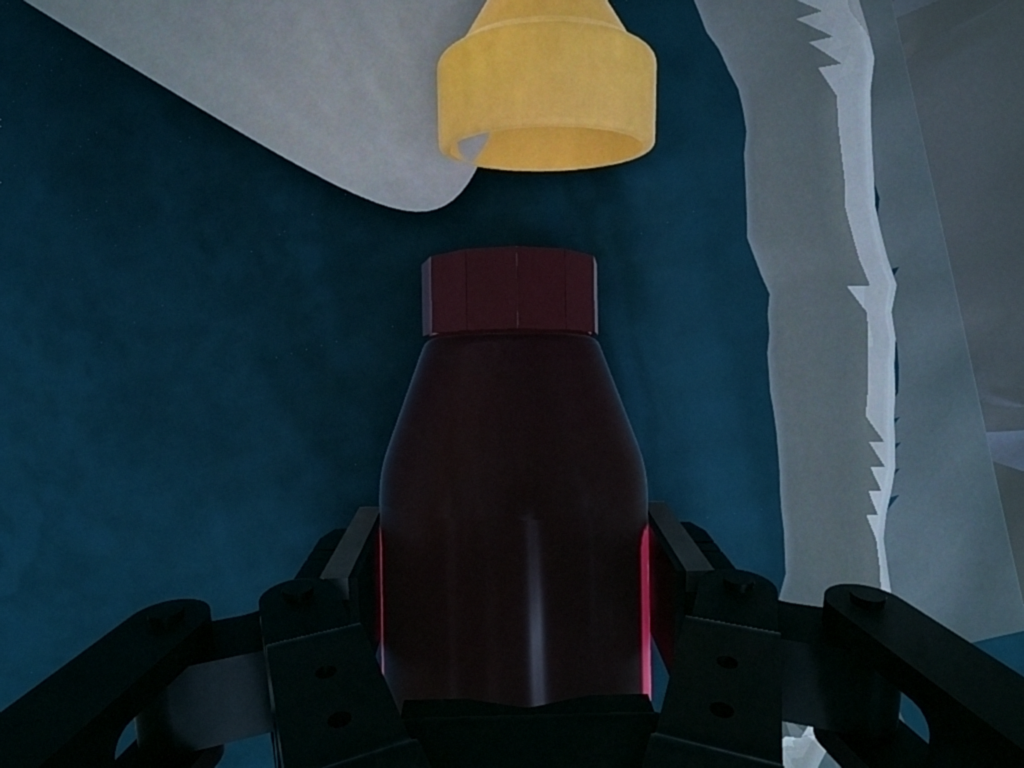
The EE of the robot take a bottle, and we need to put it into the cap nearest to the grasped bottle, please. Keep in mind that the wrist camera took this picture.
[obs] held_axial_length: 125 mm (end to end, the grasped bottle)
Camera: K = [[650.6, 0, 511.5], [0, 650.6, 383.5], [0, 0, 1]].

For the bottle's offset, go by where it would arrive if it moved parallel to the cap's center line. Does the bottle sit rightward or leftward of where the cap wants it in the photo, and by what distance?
Leftward, 7.6 mm
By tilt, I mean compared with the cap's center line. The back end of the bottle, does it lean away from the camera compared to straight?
No
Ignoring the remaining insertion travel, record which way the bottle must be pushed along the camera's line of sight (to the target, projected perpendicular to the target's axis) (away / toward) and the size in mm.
Toward, 4.0 mm
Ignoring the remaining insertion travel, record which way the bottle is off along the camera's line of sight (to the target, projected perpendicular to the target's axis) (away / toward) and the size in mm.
Away, 4.0 mm
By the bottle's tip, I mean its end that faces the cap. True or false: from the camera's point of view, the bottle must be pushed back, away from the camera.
False
